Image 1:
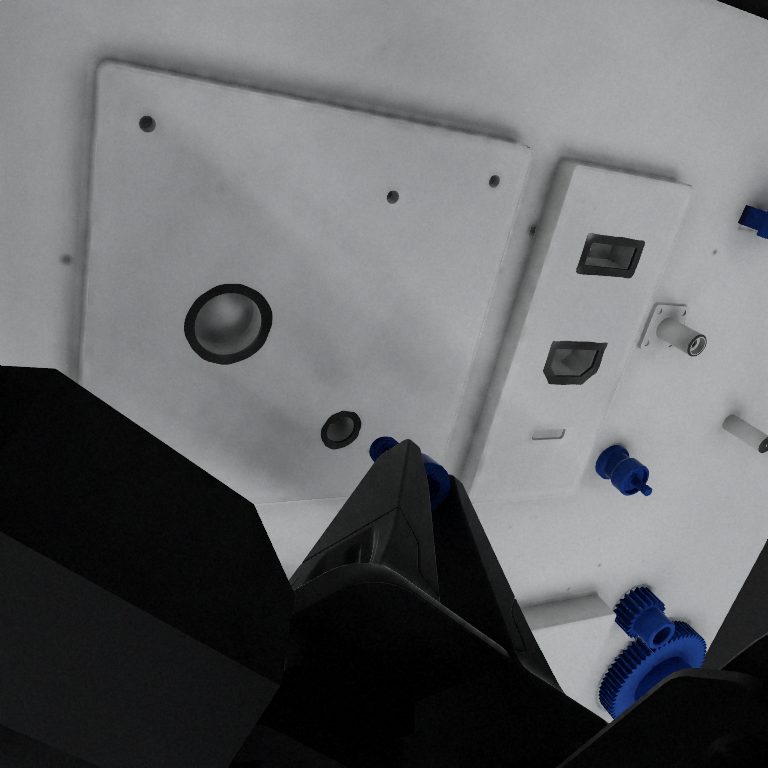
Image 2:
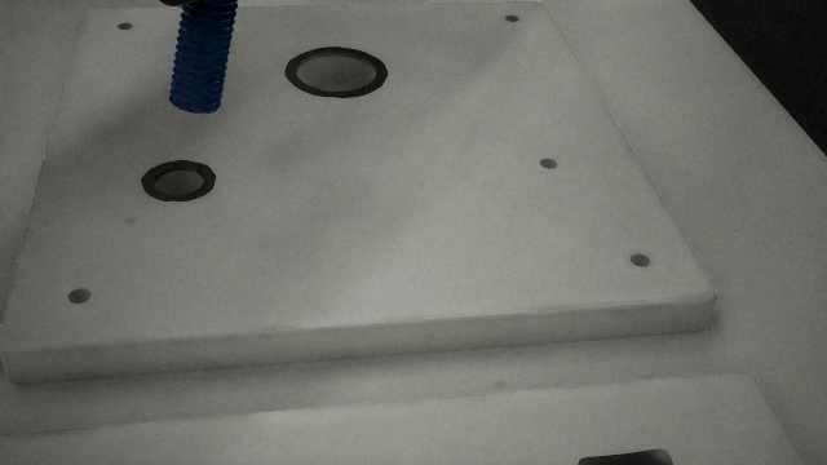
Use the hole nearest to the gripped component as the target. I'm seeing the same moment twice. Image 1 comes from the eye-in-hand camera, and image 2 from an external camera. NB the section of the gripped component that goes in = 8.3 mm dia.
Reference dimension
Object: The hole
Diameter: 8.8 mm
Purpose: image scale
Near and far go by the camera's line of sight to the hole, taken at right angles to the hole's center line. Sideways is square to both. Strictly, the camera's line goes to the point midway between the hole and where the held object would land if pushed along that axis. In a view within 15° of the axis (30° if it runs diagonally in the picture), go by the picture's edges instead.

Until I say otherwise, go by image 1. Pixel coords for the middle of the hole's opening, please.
(341, 430)
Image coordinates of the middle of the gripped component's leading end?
(383, 449)
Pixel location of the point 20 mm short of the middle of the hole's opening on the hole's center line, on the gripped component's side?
(368, 467)
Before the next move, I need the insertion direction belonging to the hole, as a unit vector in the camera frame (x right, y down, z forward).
[-0.42, -0.46, 0.78]
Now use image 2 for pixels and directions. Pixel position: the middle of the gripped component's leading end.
(194, 103)
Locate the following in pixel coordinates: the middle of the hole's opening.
(179, 180)
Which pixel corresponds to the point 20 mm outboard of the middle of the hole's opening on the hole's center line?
(167, 81)
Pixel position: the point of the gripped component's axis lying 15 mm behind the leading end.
(209, 17)
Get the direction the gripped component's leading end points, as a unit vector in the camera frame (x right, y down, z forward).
[-0.26, 0.83, 0.49]
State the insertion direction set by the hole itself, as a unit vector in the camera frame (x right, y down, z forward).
[-0.06, 0.78, 0.62]
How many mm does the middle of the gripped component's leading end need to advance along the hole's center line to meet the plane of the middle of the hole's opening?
18.2 mm
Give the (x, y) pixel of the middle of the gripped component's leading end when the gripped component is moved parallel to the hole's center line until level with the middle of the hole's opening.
(203, 193)
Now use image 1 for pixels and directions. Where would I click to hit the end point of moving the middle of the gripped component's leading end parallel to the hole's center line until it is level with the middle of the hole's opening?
(357, 416)
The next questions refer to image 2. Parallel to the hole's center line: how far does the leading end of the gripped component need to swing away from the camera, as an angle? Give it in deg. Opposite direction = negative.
5
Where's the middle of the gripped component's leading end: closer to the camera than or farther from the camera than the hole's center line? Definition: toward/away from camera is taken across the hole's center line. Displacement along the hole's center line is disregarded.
closer
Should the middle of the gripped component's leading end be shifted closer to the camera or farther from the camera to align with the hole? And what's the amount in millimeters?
farther, 4.6 mm
